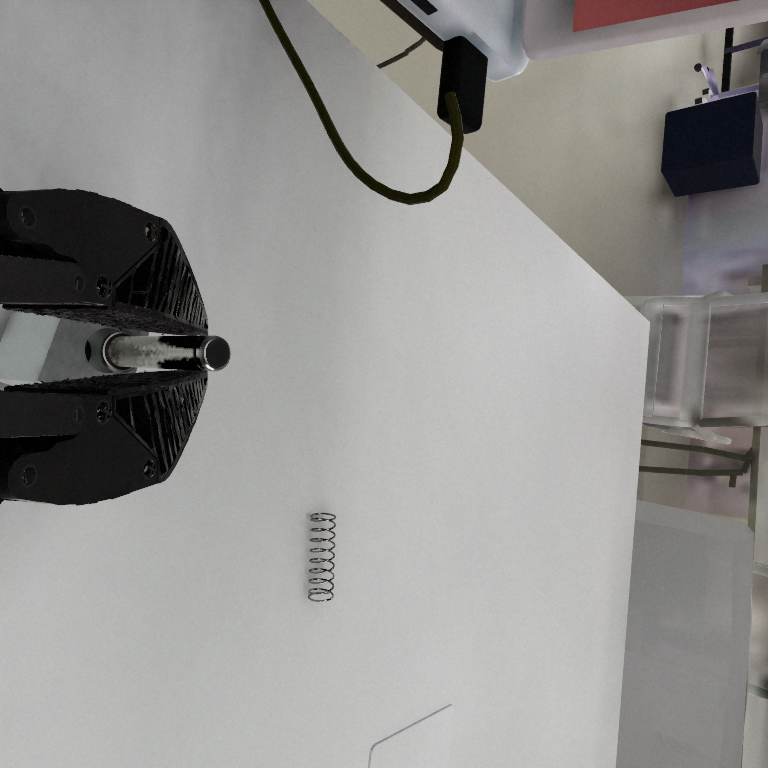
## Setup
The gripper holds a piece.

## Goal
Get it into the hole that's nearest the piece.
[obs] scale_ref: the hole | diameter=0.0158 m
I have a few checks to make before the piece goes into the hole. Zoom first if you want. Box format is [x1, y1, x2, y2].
[30, 240, 210, 420]
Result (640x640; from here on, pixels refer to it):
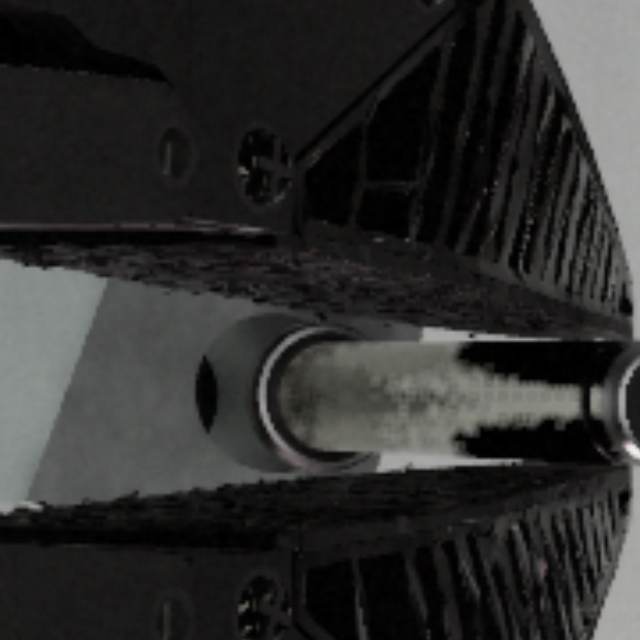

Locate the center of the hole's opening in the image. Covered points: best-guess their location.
x=277, y=393

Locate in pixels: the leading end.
x=318, y=396

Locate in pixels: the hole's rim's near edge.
x=195, y=393

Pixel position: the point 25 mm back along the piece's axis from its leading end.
x=454, y=399

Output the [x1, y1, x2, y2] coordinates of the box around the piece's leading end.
[243, 322, 389, 471]

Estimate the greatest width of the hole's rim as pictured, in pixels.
162

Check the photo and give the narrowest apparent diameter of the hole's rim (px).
156

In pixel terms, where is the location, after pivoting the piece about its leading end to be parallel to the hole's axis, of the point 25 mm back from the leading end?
x=451, y=396

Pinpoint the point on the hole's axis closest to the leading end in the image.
x=281, y=393

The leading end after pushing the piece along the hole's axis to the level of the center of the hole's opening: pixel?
x=314, y=396

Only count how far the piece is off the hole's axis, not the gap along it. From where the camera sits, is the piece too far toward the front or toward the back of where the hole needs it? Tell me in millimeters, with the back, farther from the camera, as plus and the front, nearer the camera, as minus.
+3.7 mm

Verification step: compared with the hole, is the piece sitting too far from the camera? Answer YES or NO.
YES

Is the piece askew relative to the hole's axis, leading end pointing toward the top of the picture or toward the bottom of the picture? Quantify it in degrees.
1 degree up

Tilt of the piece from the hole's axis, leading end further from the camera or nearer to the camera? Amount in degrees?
1 degree nearer
